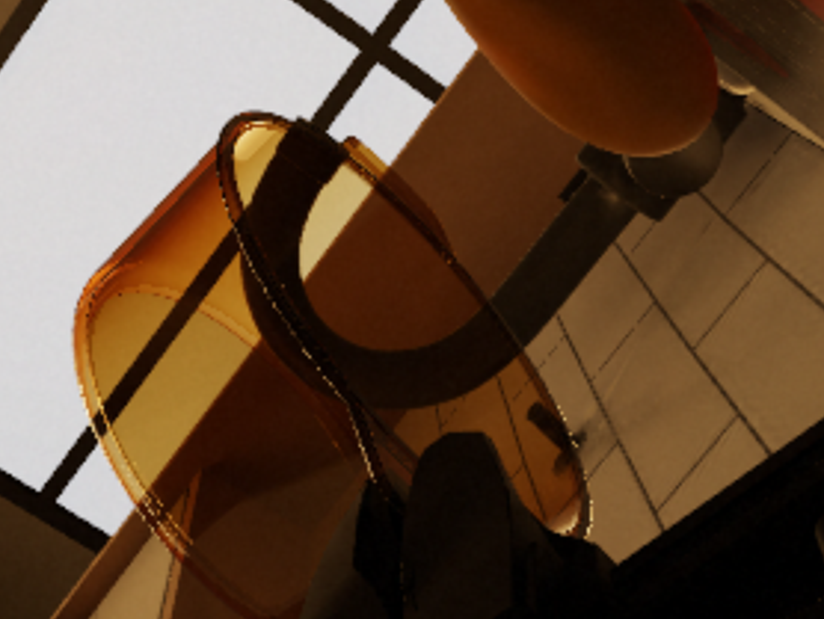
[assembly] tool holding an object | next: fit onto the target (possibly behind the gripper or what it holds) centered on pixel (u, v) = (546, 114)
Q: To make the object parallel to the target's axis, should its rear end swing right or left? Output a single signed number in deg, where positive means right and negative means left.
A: 13
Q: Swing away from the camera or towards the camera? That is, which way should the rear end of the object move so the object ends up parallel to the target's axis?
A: towards
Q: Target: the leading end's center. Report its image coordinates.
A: (418, 317)
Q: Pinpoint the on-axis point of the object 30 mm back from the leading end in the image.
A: (281, 428)
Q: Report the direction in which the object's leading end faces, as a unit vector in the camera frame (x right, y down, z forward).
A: [0.74, -0.62, -0.26]
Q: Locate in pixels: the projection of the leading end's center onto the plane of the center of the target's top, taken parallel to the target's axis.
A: (564, 127)
